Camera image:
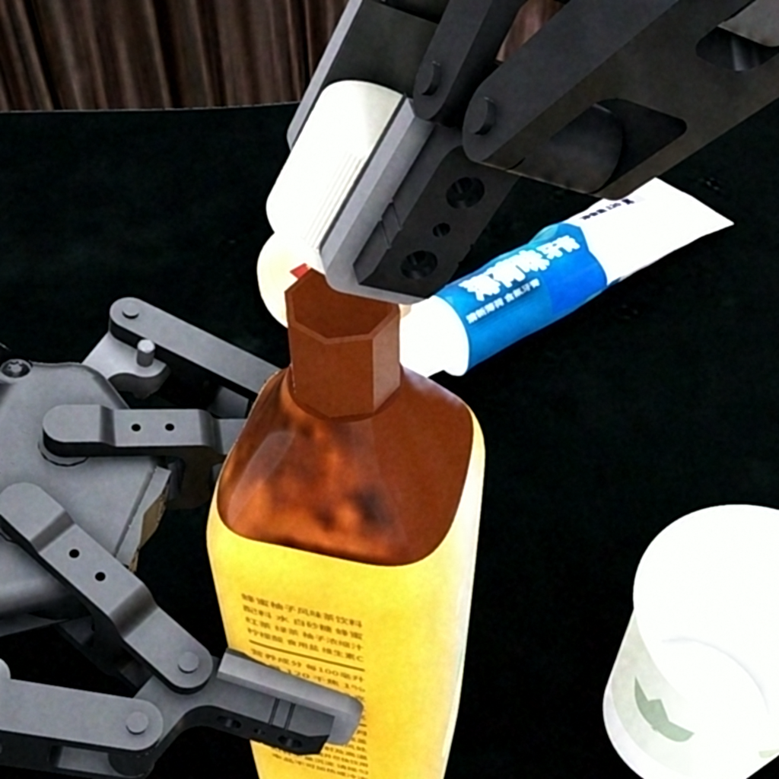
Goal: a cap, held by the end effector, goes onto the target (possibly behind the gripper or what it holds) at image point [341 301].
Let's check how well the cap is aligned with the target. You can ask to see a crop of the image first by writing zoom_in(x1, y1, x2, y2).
zoom_in(240, 120, 500, 380)
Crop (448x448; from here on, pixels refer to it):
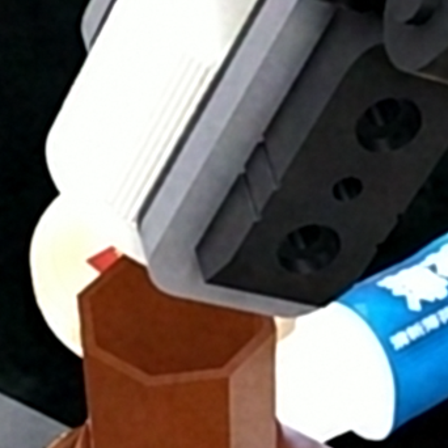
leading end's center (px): x=166, y=194
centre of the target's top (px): x=175, y=311
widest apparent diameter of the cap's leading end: 262 px
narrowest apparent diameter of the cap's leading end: 139 px
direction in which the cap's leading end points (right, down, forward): [-0.45, 0.65, 0.61]
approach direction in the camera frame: [0.00, 0.66, 0.75]
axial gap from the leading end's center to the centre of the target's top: 10.7 mm
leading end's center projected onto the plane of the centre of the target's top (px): x=170, y=264
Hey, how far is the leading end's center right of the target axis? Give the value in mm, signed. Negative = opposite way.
-0.3
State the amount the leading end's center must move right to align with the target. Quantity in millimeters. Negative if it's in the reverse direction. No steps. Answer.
+0.3
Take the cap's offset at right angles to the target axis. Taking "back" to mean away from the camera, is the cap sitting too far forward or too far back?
too far back
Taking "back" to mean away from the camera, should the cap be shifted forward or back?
forward
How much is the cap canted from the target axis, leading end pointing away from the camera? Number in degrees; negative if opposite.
-4
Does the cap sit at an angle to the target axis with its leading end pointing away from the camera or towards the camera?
towards
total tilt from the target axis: 27°
